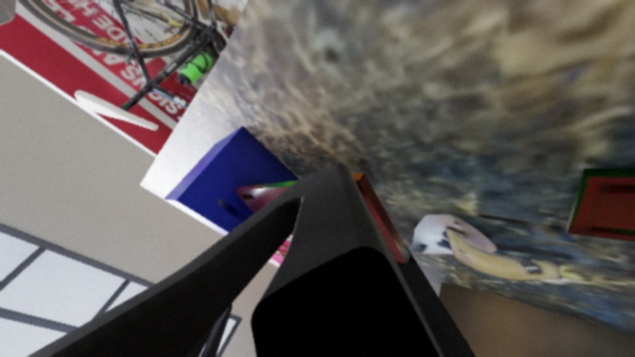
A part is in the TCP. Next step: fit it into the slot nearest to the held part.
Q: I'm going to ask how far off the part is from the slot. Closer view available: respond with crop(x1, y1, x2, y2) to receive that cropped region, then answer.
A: crop(180, 100, 430, 350)
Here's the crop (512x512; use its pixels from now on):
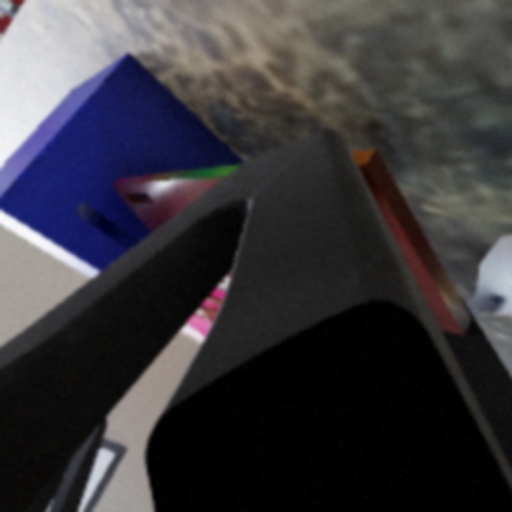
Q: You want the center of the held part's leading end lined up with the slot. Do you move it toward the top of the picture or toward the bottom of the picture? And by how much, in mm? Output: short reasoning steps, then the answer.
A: Leading end at [150, 223], slot at [127, 240]
Gap along the axis ≈ 1.0 mm
Pushed straight in, it lands at [149, 223]
Its miss has a component of 20.0 px toward the top of the picture
Scale that way ≈ 4.0 px/mm
Offset = 20.0 / 4.0 = 5.0 mm
Answer: 5.0 mm down
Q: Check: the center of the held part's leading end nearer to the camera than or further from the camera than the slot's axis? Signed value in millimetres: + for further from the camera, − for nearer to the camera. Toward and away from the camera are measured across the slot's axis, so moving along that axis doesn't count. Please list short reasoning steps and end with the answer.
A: Leading end at [150, 223], slot at [127, 240]
Gap along the axis ≈ 1.0 mm
Pushed straight in, it lands at [149, 223]
Its miss has a component of 18.3 px further from the camera
Scale that way ≈ 3.74 px/mm
Offset = 18.3 / 3.74 = 4.9 mm
Answer: 4.9
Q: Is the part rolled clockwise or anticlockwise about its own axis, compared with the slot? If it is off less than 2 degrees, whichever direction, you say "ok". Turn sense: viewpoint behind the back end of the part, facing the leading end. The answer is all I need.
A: clockwise
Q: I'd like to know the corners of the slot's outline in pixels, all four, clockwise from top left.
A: [82, 201], [173, 263], [166, 275], [73, 212]
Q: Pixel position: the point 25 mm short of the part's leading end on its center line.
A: [197, 228]
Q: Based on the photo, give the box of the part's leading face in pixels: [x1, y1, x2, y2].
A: [110, 178, 187, 265]
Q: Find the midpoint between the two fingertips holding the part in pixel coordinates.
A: [358, 234]
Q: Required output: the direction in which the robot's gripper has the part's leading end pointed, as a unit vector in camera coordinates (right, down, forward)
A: [-0.63, 0.07, 0.77]
